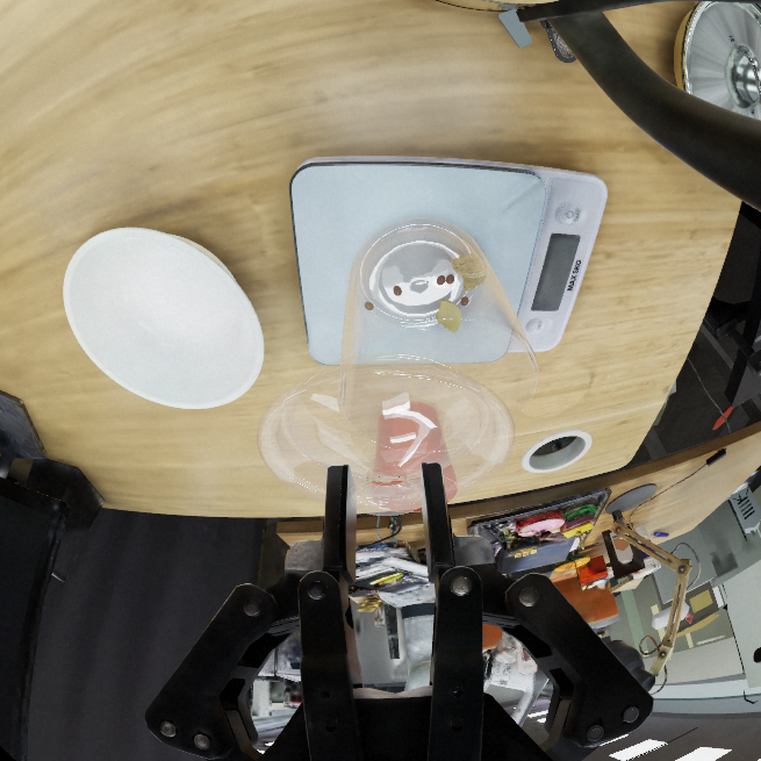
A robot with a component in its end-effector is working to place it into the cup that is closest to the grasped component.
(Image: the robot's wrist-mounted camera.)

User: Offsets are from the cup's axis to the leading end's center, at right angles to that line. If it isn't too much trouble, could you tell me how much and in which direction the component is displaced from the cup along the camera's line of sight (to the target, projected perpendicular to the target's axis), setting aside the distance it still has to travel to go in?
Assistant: 11 mm toward the camera
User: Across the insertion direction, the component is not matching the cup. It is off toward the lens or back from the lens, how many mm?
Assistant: Toward the lens, 11 mm.
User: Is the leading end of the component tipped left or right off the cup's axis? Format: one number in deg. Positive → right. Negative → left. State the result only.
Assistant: 1
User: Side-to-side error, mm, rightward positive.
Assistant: -24 mm
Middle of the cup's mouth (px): [441, 398]
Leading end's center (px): [385, 428]
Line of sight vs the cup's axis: 51°
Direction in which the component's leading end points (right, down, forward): [-0.04, -0.65, 0.76]
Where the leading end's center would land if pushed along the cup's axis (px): [383, 388]
